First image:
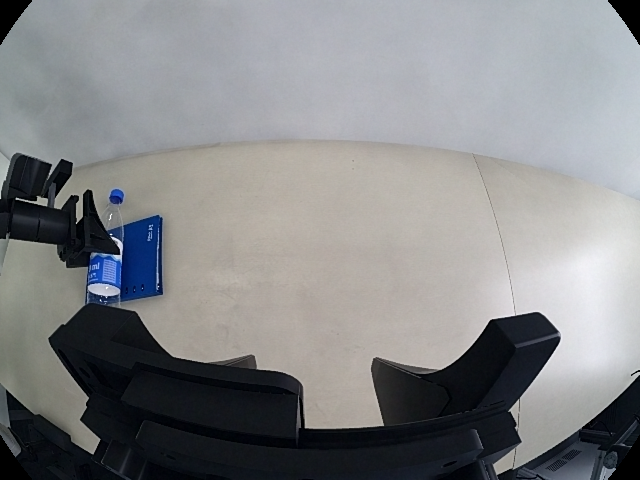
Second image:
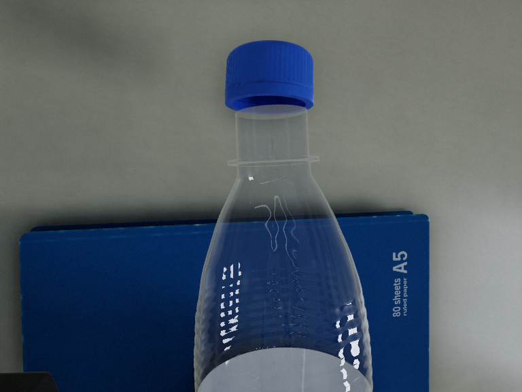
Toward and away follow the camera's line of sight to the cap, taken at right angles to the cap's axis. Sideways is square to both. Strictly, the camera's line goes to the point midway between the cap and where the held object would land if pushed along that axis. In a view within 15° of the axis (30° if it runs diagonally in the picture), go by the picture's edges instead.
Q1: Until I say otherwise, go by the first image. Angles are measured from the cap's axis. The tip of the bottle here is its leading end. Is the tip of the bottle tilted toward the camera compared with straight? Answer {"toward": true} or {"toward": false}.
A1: {"toward": false}
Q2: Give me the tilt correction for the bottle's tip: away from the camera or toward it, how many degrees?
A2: Toward the camera, 3°
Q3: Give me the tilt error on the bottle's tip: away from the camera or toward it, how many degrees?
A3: Away from the camera, 3°
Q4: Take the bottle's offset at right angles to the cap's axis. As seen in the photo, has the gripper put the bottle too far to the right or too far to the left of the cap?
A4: It has put it too far to the left.
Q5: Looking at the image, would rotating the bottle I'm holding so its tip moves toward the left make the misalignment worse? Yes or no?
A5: Yes
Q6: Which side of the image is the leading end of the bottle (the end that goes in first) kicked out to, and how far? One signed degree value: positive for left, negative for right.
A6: 2°
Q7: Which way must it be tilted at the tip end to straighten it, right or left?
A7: right
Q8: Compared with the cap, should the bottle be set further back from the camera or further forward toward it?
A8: Further back
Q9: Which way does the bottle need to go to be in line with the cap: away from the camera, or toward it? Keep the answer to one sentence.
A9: It needs to go away from the camera.
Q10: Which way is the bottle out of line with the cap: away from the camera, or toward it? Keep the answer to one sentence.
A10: It is out of line toward the camera.
